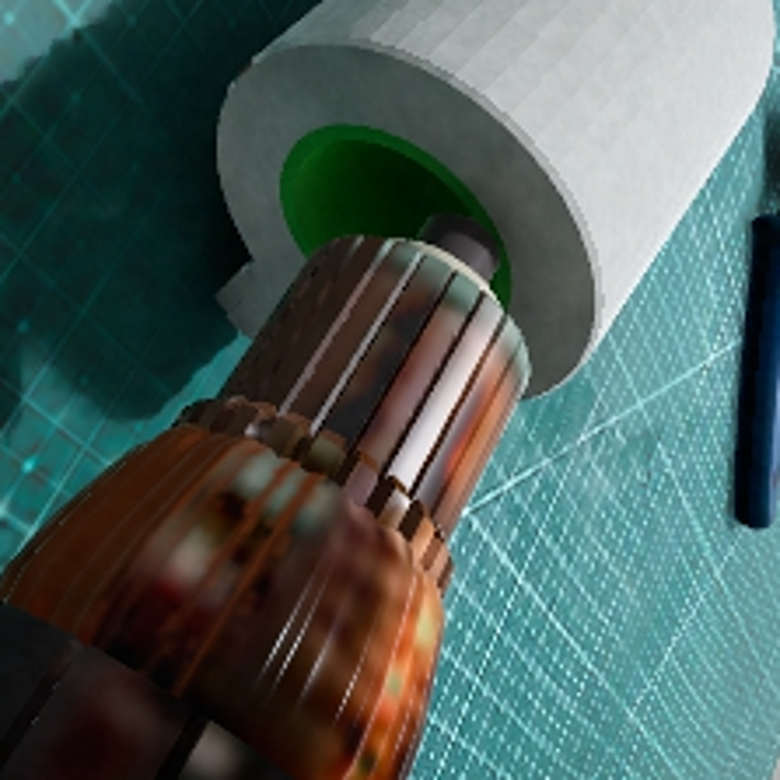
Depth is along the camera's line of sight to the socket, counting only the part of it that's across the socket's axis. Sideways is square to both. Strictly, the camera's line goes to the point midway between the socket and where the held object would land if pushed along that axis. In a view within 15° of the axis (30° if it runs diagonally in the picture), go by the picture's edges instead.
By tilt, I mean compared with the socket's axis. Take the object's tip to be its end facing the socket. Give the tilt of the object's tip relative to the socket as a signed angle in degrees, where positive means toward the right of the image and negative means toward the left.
-8°

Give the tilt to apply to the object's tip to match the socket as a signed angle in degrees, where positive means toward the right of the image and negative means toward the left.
+8°

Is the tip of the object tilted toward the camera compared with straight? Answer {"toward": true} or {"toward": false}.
{"toward": true}

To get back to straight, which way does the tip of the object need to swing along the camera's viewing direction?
Away from the camera

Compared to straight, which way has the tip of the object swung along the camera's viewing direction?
Toward the camera

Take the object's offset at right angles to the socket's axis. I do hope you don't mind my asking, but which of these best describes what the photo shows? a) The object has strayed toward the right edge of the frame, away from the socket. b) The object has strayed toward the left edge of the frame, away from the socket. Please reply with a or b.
a

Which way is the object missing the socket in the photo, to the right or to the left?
It's missing it to the right.

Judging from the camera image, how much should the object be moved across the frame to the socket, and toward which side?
5 mm toward the left

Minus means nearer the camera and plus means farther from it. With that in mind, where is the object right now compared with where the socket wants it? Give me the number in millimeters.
-8 mm

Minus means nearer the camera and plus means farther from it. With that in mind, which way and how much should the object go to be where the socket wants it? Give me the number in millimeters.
+8 mm

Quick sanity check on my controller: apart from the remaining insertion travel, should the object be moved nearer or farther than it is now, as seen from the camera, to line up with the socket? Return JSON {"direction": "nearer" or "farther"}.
{"direction": "farther"}
